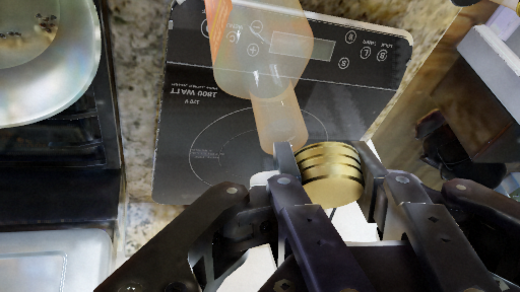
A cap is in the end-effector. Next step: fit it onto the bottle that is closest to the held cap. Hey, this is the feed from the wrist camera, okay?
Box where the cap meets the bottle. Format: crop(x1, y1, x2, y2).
crop(240, 50, 420, 230)
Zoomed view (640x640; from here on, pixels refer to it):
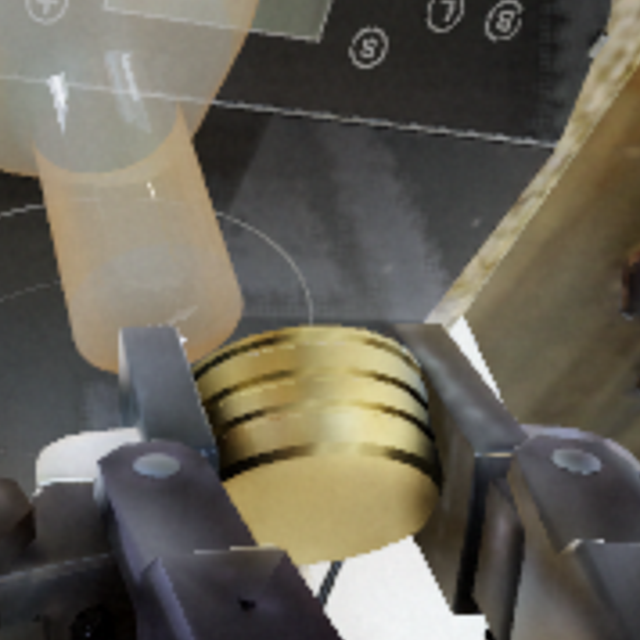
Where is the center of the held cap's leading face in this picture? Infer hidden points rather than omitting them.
[295, 395]
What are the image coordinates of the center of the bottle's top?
[158, 322]
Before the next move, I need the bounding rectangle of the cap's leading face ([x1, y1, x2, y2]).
[173, 324, 421, 455]
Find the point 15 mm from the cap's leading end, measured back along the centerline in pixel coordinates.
[312, 502]
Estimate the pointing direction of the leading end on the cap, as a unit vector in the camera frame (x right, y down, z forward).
[-0.03, -0.82, 0.57]
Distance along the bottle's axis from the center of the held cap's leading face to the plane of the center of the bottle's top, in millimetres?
23.4 mm
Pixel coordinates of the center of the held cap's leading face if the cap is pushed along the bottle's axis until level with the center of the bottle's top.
[249, 258]
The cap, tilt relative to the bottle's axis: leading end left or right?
right
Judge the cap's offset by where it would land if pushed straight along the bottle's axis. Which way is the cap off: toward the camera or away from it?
Toward the camera, 7.8 mm.
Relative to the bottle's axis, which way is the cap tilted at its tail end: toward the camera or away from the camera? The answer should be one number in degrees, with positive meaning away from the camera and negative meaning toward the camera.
1
